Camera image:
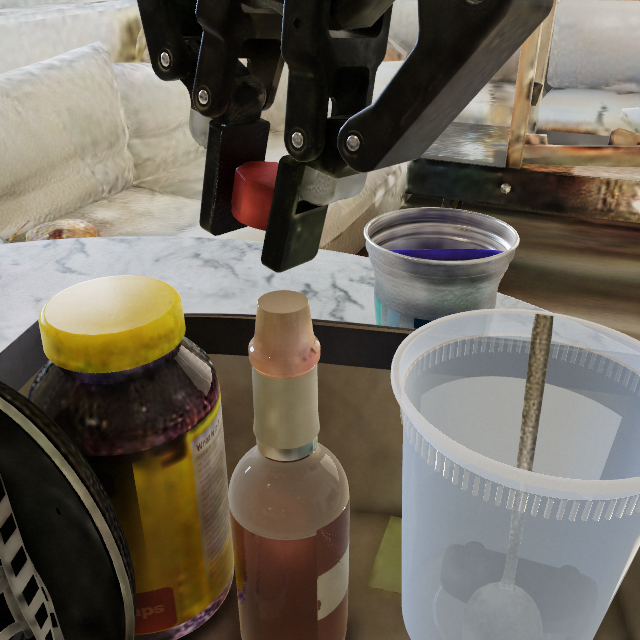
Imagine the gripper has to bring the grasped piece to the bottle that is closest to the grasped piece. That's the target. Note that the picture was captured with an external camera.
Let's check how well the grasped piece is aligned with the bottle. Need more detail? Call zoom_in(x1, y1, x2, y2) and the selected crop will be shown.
zoom_in(140, 130, 350, 340)
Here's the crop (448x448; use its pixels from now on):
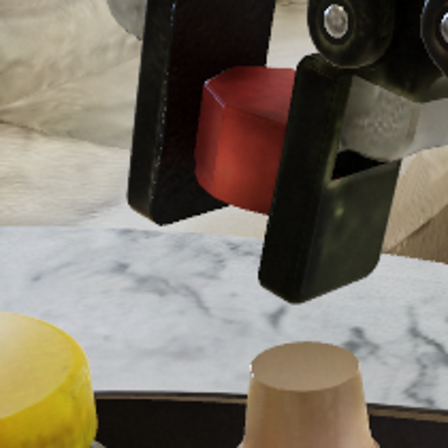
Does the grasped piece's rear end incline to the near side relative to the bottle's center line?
yes
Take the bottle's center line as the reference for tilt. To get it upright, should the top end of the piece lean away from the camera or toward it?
away
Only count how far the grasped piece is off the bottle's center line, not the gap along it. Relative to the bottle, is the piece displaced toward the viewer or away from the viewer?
Away from the viewer
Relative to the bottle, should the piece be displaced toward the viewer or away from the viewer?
Toward the viewer
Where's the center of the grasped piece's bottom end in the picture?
(273, 183)
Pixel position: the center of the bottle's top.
(304, 365)
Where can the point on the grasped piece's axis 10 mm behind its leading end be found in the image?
(283, 123)
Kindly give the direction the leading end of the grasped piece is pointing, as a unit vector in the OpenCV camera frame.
[-0.19, 0.83, 0.52]
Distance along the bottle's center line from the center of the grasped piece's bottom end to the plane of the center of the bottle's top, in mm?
30.5 mm
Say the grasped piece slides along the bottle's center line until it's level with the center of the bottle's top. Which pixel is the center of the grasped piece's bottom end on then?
(280, 357)
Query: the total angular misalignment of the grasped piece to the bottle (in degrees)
11.4°
